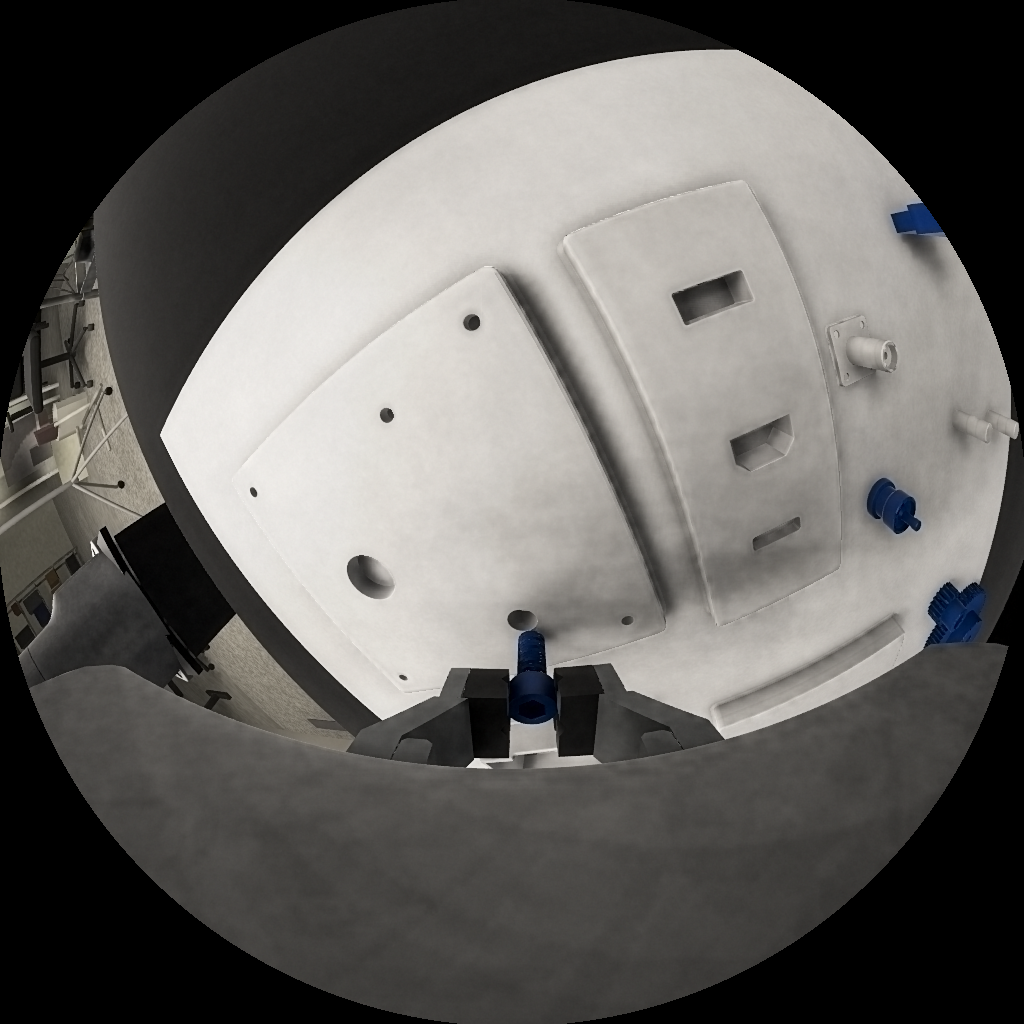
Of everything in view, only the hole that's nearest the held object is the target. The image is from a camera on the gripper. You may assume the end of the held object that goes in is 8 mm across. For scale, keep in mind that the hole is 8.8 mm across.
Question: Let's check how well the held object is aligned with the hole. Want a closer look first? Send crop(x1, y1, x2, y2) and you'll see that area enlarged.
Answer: crop(450, 590, 610, 750)
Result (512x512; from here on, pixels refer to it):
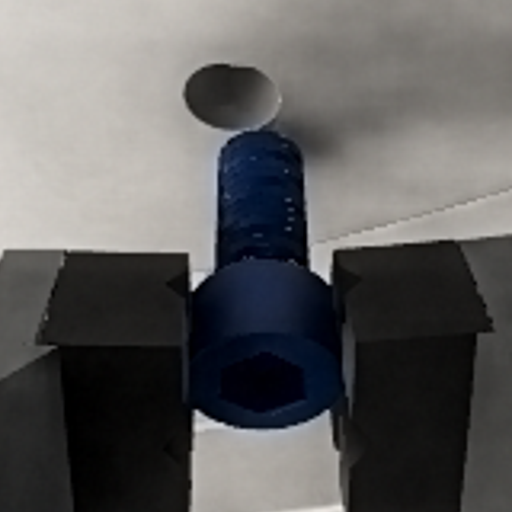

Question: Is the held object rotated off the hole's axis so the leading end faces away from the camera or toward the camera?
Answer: away

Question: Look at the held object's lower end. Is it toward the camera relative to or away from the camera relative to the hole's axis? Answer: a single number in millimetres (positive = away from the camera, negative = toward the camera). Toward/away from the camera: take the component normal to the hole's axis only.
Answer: 5.1

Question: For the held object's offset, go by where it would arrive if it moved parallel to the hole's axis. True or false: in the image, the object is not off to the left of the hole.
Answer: True

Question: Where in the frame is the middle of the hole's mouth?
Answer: (231, 98)

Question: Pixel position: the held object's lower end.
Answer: (260, 159)

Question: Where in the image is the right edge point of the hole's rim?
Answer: (278, 105)

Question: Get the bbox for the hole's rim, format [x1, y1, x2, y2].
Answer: [185, 64, 278, 131]

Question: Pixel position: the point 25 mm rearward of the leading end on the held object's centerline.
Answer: (263, 353)

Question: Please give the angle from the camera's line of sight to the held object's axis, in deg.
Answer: 39°

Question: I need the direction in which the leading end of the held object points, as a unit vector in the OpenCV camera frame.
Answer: [0.03, -0.32, 0.95]

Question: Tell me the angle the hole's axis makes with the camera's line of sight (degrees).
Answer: 44°

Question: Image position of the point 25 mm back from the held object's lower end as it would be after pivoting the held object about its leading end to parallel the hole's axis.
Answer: (230, 377)

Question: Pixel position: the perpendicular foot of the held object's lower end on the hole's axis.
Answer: (228, 118)

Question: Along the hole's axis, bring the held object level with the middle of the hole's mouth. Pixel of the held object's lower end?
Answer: (263, 139)

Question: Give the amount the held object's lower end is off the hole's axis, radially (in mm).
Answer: 6.2 mm
